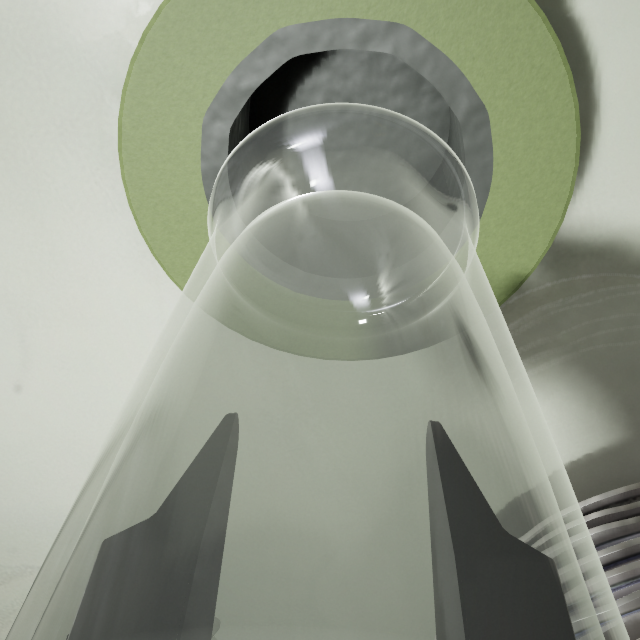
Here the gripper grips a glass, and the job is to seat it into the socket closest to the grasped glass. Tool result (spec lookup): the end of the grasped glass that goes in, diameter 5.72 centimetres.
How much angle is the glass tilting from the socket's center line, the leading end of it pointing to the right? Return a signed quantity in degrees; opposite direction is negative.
-0.9
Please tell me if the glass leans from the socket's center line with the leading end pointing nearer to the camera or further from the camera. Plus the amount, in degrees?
11.8° nearer
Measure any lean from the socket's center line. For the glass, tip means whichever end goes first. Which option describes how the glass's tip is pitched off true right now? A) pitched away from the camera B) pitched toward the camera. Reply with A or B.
B
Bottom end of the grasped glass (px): [342, 221]
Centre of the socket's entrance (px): [344, 172]
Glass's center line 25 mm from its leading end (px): [339, 297]
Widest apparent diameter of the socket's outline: 240 px
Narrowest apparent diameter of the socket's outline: 228 px
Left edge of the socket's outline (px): [225, 163]
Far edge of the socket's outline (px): [337, 278]
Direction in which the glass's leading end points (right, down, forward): [0.05, -0.68, 0.73]
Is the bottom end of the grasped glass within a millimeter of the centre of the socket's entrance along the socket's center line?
No
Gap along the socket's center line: 31.0 mm
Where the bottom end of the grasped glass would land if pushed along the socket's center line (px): [346, 172]
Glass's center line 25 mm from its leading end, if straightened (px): [338, 274]
